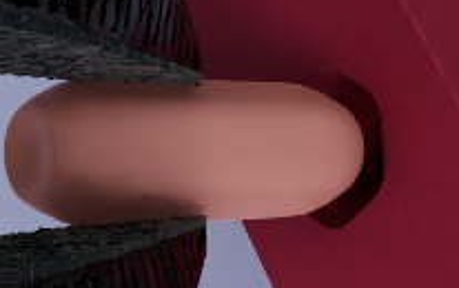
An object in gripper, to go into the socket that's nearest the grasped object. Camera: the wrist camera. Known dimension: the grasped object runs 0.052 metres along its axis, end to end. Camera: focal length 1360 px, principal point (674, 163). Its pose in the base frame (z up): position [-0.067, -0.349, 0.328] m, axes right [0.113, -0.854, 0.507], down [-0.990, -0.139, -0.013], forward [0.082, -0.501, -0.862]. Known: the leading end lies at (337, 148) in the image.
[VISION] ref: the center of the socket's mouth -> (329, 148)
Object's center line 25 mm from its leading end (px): (206, 150)
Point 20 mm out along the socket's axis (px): (229, 148)
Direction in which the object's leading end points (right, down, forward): [0.57, -0.02, 0.82]
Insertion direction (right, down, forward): [0.55, -0.01, 0.83]
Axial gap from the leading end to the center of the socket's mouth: 1.8 mm
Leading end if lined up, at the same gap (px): (320, 148)
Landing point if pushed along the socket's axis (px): (345, 148)
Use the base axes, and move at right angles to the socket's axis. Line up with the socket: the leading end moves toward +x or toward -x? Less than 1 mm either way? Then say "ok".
ok
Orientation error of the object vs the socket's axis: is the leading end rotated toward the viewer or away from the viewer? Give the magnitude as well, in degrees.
1° toward
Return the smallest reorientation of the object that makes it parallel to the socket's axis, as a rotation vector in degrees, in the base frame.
[1, 0, -1]
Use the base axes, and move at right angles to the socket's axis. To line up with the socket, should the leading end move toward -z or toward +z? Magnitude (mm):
3.5 mm -z
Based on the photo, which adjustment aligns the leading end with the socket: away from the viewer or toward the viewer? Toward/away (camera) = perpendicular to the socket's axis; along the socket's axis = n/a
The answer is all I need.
Away
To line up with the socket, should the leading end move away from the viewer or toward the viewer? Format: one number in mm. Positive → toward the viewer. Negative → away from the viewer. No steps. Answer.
-3.9
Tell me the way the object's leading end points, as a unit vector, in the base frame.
[0.15, -0.89, -0.42]
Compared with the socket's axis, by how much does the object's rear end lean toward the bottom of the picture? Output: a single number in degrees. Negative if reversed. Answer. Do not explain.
1
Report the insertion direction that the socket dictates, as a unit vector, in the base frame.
[0.14, -0.89, -0.44]
